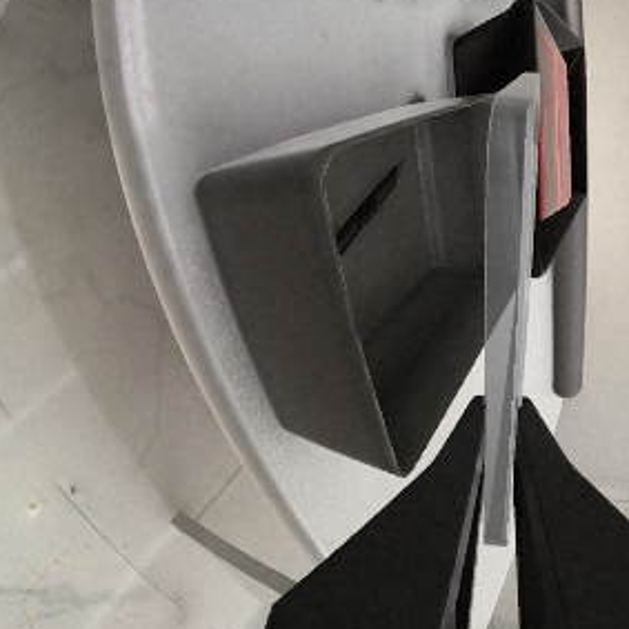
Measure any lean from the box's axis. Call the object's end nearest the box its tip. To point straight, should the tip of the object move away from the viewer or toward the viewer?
away
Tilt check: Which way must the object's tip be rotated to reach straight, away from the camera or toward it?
The tip must be rotated 13.2° away from the camera.
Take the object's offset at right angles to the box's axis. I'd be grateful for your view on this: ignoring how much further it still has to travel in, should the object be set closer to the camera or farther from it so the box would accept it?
farther
